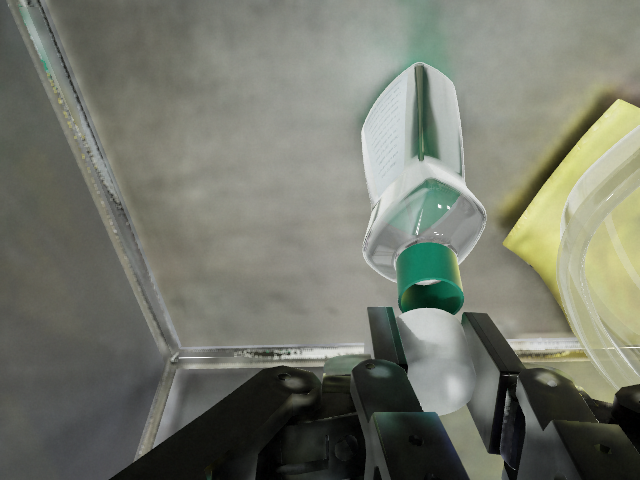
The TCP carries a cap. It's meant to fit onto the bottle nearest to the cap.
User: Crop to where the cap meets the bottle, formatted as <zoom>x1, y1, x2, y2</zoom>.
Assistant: <zoom>310, 230, 520, 440</zoom>
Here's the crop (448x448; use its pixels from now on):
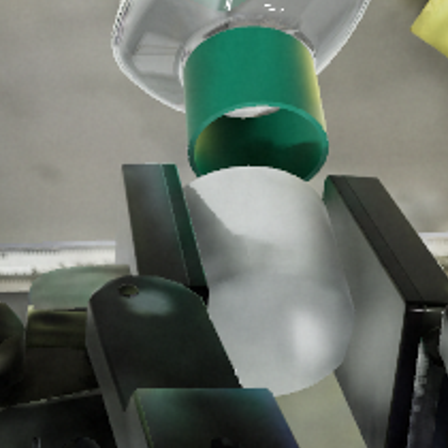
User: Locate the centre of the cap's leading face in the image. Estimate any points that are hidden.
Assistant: (241, 230)
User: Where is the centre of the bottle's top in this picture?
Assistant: (257, 151)
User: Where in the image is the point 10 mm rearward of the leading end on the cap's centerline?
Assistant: (253, 286)
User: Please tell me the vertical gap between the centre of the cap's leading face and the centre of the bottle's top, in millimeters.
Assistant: 17.2
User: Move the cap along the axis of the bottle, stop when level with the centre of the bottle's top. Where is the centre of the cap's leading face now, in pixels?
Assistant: (231, 137)
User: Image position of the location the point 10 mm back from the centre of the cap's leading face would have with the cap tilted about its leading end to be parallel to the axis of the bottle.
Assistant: (248, 291)
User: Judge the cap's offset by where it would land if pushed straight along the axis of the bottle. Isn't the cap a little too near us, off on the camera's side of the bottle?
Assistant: Yes
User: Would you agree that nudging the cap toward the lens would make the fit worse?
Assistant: Yes
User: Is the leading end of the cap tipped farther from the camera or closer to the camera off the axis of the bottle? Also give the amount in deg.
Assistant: 5.4 degrees farther
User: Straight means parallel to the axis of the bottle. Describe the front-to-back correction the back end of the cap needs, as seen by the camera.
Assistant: Leaning away from the camera
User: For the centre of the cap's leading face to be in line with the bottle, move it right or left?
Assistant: right
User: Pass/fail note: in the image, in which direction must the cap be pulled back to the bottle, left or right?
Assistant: Right
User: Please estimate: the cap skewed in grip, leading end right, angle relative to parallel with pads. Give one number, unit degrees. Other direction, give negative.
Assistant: -0.4
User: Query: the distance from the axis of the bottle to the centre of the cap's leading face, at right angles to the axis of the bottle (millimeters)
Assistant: 4.9
